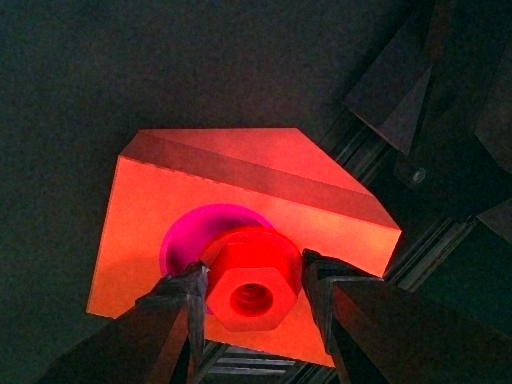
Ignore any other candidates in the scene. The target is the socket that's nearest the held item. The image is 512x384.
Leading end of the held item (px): (249, 271)
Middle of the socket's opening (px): (222, 262)
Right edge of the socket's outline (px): (278, 262)
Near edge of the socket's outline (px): (222, 209)
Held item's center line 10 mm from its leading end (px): (251, 292)
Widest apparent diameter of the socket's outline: 113 px
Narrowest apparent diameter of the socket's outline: 100 px
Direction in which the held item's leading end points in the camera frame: [-0.05, -0.48, 0.88]
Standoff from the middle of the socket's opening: 11 mm
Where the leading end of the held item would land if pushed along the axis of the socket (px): (248, 254)
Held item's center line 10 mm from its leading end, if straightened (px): (250, 288)

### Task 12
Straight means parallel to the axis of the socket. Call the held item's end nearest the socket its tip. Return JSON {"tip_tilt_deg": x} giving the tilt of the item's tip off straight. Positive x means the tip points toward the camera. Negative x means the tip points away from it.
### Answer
{"tip_tilt_deg": 9}

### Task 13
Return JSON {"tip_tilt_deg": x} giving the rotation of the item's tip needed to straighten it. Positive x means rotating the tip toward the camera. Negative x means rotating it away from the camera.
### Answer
{"tip_tilt_deg": -9}

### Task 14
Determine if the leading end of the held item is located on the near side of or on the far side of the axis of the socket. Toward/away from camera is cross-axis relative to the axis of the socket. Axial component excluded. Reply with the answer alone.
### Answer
Near side

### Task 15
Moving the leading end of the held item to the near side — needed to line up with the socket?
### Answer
No

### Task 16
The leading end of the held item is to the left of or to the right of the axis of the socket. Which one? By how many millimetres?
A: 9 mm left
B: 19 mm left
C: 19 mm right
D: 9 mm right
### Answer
D

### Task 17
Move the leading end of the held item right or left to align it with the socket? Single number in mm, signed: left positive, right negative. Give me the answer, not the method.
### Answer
9
